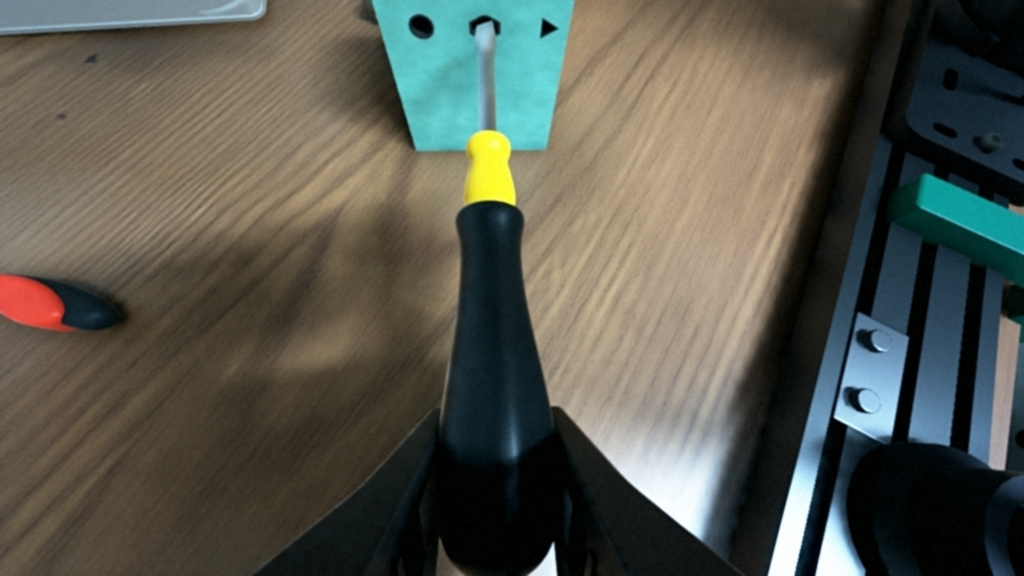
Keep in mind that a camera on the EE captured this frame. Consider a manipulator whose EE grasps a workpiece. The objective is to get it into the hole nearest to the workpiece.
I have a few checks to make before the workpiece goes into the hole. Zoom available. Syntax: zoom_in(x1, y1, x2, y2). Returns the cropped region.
zoom_in(420, 0, 550, 130)
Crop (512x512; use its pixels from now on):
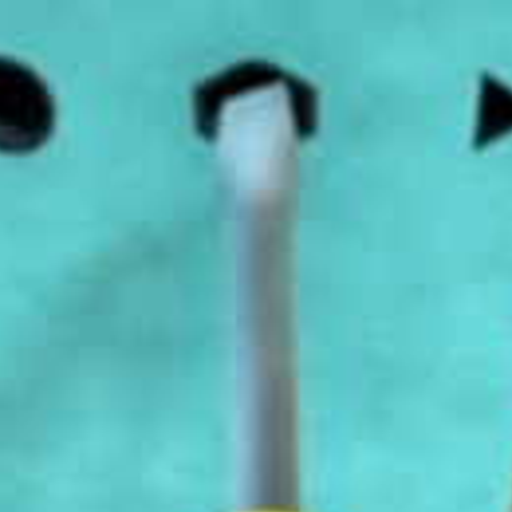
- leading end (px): (256, 95)
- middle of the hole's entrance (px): (255, 109)
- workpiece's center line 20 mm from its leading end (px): (260, 288)
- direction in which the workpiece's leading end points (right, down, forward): [-0.04, -0.95, 0.30]
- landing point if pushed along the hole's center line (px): (254, 23)
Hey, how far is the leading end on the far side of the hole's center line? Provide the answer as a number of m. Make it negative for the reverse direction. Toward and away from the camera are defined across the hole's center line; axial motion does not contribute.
-0.0071
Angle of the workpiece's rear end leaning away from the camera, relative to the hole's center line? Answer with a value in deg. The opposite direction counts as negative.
+2
